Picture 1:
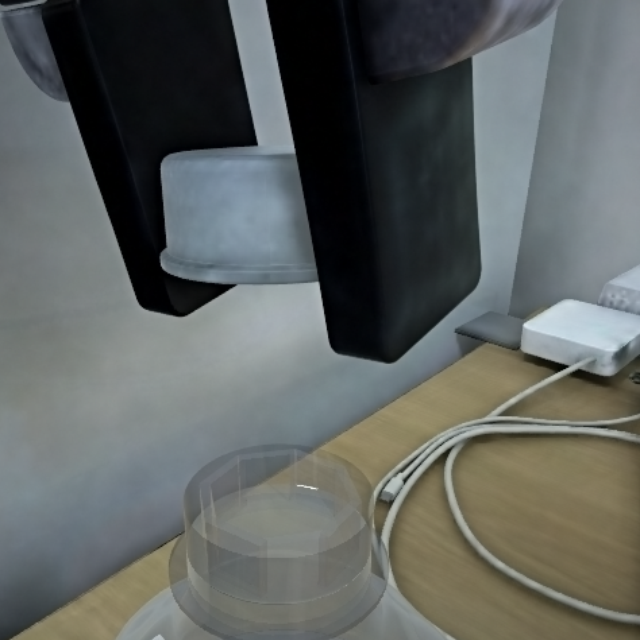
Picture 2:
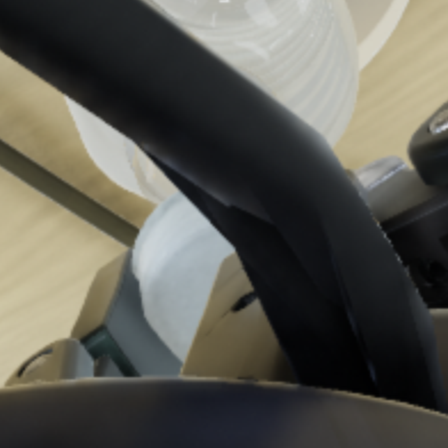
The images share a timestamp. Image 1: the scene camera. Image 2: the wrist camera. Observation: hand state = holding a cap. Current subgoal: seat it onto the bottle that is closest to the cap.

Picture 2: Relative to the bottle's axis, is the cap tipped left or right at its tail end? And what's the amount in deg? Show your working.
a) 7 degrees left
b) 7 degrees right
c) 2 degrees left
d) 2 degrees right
Leading end at [226, 262]
10 mm back along its center line: [234, 295]
If it were straight, that would be at [226, 296]
The difference has a component of 8.3 px right
At about 6.92 px/mm, that's 8.3 / 6.92 = 1.2 mm
Its tail end leans asin(1.2 / 10) = 7° that way, so its leading end points left
Answer: b
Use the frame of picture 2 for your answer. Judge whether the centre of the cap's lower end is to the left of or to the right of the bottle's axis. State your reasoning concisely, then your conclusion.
Leading end at [226, 262], bottle at [204, 165]
Gap along the axis ≈ 30.7 mm
Pushed straight on, it lands at [228, 175]
Its miss has a component of 24.1 px right
Scale that way ≈ 5.69 px/mm
Offset = 24.1 / 5.69 = 4.2 mm
Answer: right
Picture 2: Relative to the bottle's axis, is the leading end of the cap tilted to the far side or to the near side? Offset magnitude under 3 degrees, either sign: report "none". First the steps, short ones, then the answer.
Leading end at [226, 262]
10 mm back along its center line: [234, 295]
If it were straight, that would be at [226, 296]
The difference has a component of 1.5 px to the near side
At about 5.89 px/mm, that's 1.5 / 5.89 = 0.3 mm
Its tail end leans asin(0.3 / 10) = 2° that way, so its leading end points to the far side
Answer: none
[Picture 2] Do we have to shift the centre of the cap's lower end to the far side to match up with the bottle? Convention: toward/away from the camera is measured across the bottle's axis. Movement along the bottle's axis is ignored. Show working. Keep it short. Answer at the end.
Picture 2: leading end at [226, 262], bottle at [204, 165]
Picture 1: leading end at [285, 257], bottle at [279, 492]
Let g be the gap along the axis, d the offset away from picture 2's camera, and s the offset to the right in picture 2
s ≈ 4.2 mm
In picture 2 it looks 14.5 mm out along the axis: 0.42 g + 0.91 d - 0.02 s = 14.5
In picture 1 it looks 27.5 mm out along the axis: 0.81 g + 0.13 d + 0.57 s = 27.5
Solving: g = 30.7 mm, d = 1.9 mm
Answer: no
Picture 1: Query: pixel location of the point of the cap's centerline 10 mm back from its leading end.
[280, 169]
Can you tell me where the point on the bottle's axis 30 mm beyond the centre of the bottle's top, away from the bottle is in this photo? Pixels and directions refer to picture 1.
[278, 275]
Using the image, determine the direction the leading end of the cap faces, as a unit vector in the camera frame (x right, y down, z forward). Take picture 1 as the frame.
[0.04, 0.93, 0.36]
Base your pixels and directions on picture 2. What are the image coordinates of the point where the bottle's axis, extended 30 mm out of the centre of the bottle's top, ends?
[199, 248]
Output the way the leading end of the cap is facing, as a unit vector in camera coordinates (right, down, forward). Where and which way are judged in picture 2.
[-0.08, -0.43, 0.90]
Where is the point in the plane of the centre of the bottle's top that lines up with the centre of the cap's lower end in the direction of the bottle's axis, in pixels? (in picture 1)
[285, 473]
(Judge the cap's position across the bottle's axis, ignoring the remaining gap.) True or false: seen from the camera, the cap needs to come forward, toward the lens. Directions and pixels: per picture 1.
True
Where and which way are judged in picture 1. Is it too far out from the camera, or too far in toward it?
Too far out from the camera, 4.5 mm.
